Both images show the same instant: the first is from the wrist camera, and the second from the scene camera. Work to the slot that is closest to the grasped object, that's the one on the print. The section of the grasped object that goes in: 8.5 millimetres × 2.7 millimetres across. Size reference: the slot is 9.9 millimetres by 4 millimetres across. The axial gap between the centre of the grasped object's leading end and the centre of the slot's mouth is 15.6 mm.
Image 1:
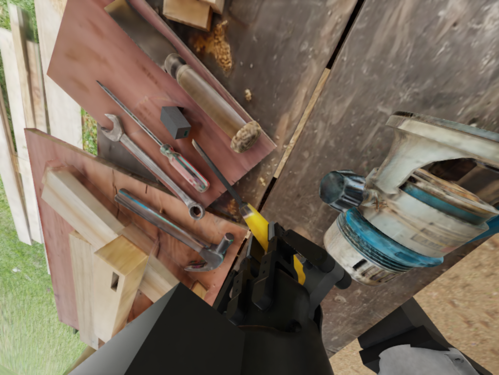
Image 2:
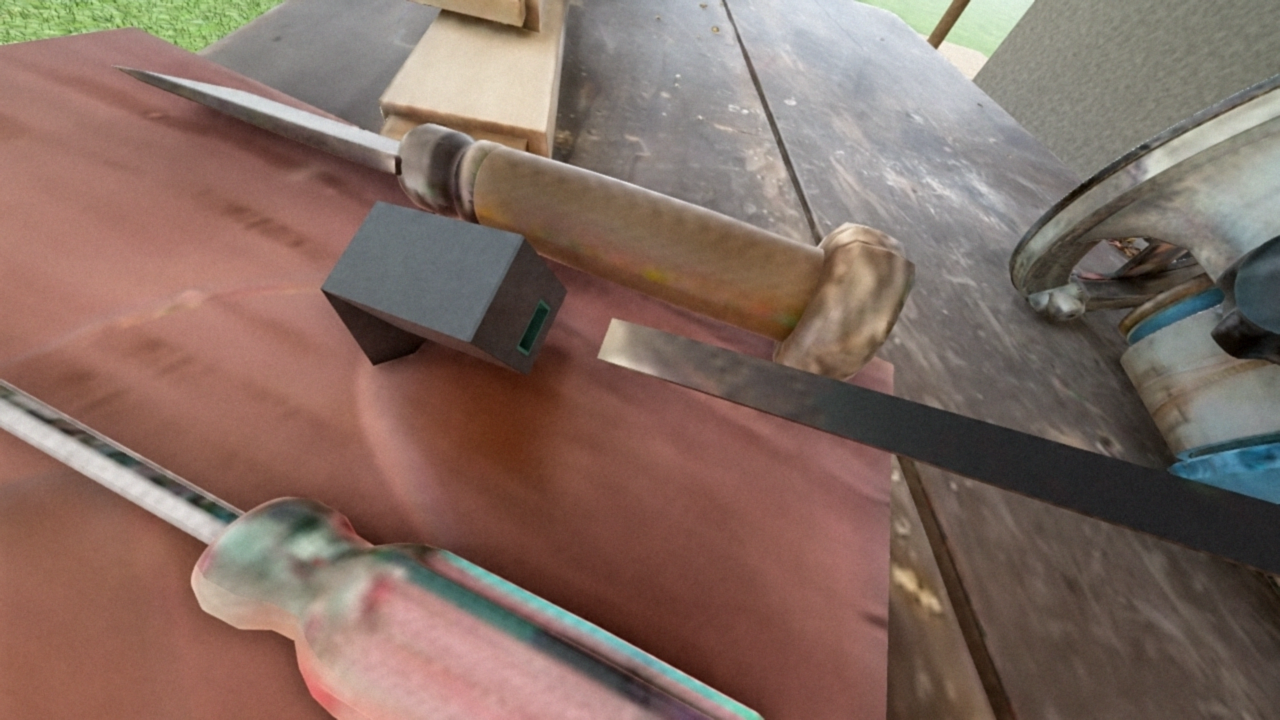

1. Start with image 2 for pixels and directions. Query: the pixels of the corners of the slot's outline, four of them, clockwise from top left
[540, 302], [548, 310], [528, 352], [518, 345]
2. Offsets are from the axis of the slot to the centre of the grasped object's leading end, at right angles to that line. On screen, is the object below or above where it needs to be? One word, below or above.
above
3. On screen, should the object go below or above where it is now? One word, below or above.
below
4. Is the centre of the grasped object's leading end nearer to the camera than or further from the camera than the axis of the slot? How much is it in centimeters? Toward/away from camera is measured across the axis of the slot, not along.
0.1 cm further
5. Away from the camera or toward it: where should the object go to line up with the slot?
Toward it
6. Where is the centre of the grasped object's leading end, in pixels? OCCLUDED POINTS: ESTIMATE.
[605, 338]
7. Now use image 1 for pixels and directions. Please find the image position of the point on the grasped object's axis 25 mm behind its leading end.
[203, 154]
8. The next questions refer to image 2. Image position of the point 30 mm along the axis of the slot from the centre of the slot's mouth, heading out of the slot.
[668, 371]
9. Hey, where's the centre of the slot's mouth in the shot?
[534, 327]
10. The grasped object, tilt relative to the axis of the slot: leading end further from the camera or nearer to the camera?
nearer
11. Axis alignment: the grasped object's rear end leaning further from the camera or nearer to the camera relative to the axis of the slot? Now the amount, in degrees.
2 deg further
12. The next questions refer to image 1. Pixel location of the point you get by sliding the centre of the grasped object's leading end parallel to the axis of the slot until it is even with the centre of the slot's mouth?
[186, 132]
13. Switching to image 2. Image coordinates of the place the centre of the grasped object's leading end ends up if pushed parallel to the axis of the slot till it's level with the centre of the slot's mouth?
[539, 317]
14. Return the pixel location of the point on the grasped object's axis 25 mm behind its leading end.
[730, 376]
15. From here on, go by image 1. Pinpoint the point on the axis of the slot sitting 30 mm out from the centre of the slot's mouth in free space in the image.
[197, 149]
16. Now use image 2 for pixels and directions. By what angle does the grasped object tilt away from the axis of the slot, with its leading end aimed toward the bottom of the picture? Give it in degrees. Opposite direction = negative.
1
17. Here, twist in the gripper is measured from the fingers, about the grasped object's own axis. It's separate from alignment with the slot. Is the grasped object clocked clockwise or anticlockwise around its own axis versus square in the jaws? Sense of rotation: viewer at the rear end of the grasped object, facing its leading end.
anticlockwise
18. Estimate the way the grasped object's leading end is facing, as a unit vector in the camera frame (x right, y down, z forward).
[-0.92, -0.29, 0.28]
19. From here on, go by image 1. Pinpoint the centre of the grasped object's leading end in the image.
[192, 140]
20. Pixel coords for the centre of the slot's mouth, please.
[185, 133]
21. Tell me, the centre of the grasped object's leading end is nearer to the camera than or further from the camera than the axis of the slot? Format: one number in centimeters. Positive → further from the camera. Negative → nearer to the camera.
-0.2
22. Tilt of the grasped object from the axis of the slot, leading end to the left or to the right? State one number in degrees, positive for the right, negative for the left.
-2
